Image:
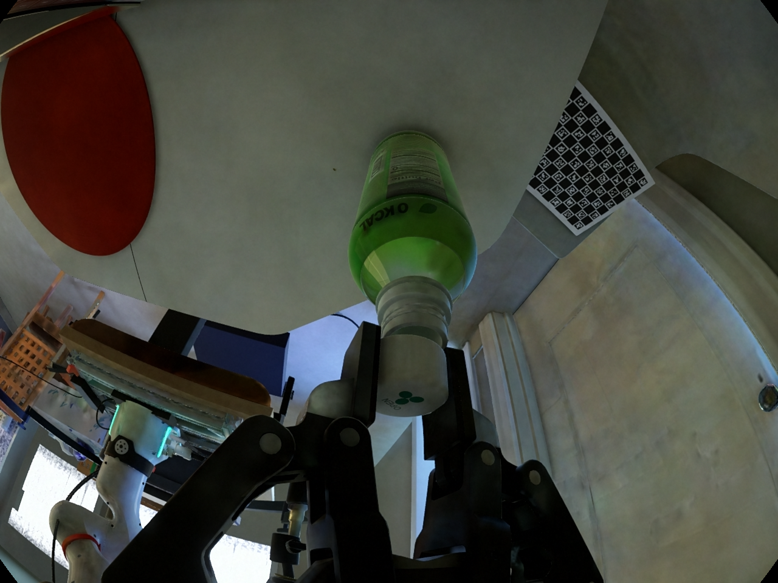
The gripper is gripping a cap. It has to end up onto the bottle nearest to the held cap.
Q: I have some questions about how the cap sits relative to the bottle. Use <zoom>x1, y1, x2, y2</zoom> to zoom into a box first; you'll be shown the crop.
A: <zoom>310, 280, 480, 450</zoom>
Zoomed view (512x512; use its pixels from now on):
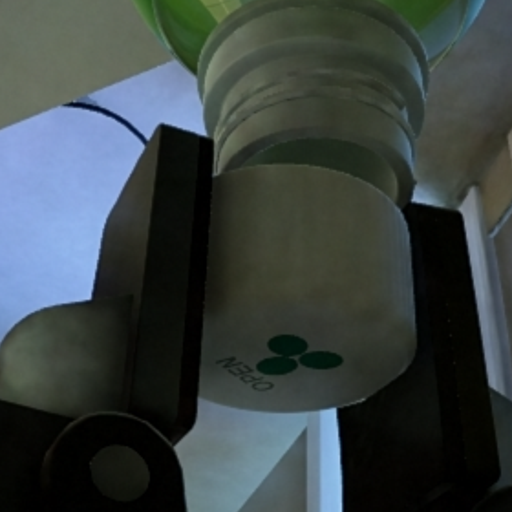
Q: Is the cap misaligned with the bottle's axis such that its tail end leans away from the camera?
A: Yes
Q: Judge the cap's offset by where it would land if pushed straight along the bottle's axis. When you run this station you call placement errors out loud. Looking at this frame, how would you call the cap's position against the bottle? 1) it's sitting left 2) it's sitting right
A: 1
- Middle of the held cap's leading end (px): (283, 236)
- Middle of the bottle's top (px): (315, 194)
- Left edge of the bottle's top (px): (215, 195)
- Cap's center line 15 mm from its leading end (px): (282, 345)
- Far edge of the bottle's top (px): (314, 253)
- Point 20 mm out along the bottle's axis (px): (317, 330)
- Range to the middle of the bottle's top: 12.3 cm
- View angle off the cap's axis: 55.5°
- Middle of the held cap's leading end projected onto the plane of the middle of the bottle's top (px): (284, 193)
